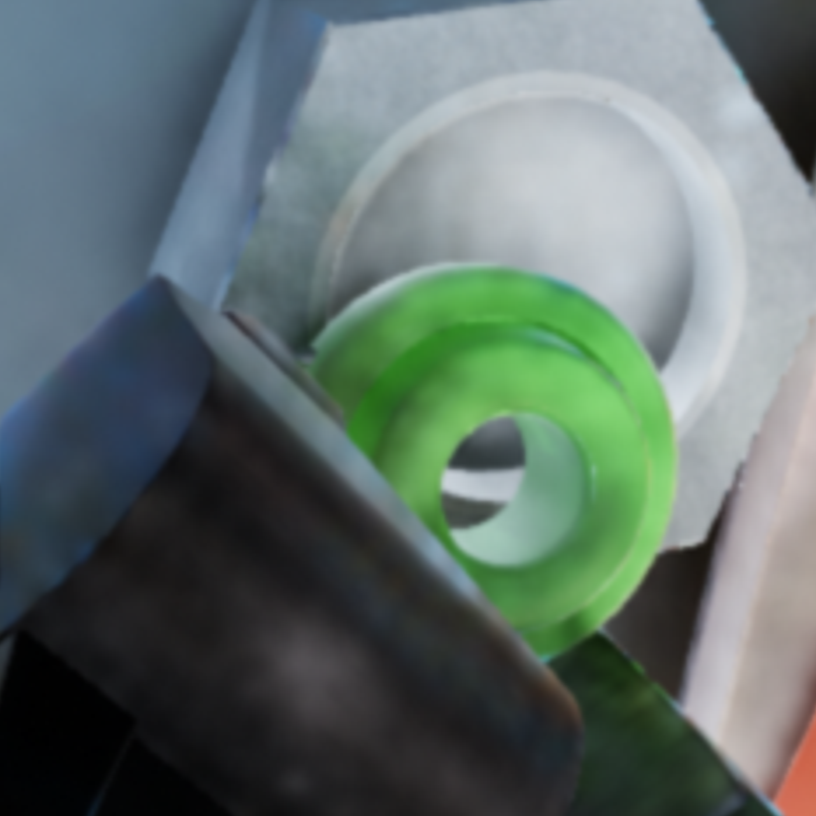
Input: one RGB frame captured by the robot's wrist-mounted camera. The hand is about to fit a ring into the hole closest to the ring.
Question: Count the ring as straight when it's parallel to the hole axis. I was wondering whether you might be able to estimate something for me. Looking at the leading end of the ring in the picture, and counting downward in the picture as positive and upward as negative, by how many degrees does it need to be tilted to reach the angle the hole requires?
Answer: -10.0°
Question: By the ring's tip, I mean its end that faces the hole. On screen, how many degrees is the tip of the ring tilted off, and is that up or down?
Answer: 10.0°, down
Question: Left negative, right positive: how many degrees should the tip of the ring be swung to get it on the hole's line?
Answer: 2.7°
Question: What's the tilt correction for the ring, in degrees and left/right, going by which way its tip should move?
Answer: 2.7° right
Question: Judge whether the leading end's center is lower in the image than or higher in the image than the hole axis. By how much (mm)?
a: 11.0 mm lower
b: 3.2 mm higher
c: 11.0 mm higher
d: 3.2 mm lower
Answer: a
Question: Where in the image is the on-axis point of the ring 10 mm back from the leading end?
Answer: [502, 485]
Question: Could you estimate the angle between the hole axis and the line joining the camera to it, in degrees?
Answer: 25.3°
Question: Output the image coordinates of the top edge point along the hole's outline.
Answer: [540, 89]
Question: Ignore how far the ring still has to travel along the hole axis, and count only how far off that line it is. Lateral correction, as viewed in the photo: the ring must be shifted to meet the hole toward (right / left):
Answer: Right
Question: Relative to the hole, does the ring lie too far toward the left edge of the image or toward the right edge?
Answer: It lies too far toward the left edge.
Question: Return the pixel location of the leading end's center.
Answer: [460, 463]
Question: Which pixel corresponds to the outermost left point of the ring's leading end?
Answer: [262, 486]
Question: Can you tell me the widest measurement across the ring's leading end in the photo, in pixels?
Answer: 402 px
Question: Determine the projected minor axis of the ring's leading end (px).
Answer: 369 px
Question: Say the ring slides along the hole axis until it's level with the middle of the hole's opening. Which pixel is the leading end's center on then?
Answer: [432, 430]
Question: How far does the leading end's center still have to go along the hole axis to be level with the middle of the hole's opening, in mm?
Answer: 8.6 mm
